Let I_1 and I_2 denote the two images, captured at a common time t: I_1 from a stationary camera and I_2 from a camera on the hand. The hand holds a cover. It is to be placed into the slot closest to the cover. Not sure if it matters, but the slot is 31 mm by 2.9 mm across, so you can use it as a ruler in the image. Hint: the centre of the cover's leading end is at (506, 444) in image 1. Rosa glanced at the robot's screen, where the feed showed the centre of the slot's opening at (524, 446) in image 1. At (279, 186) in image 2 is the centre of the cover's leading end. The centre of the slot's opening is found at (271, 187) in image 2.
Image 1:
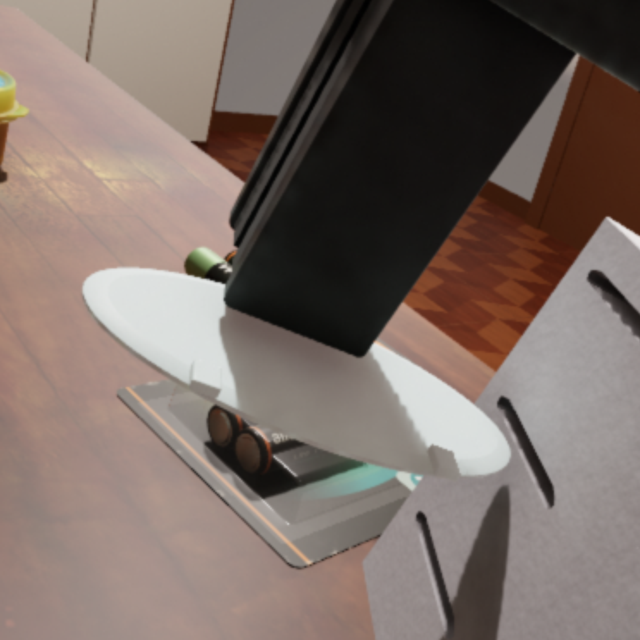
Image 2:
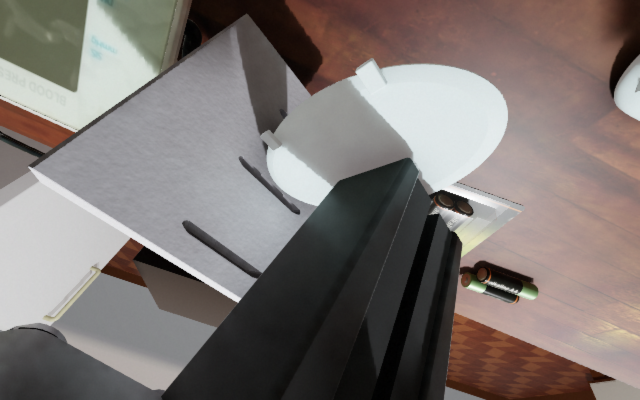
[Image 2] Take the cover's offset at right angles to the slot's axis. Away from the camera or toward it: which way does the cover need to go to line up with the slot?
toward

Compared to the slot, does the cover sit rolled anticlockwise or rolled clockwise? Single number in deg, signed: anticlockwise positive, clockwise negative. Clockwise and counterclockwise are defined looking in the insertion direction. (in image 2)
-1

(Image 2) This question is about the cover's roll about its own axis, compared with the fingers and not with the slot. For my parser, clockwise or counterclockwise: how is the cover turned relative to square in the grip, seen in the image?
counterclockwise

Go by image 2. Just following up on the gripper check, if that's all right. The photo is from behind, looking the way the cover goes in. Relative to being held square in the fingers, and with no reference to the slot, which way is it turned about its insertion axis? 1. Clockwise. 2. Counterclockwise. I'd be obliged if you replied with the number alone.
2

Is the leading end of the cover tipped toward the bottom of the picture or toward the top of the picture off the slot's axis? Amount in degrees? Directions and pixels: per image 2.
2 degrees down

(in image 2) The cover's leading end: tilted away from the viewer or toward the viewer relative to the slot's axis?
Toward

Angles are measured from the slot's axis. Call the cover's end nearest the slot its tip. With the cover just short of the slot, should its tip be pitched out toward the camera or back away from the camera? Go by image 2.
Back away from the camera
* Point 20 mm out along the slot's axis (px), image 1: (421, 398)
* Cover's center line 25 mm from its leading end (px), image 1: (371, 393)
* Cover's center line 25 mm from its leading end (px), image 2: (327, 168)
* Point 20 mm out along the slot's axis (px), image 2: (305, 177)
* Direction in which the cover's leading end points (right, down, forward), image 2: [-0.68, 0.18, 0.71]
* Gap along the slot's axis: 1.8 mm
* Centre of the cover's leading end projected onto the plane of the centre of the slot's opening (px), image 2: (277, 187)
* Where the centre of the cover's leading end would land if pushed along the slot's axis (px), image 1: (515, 448)
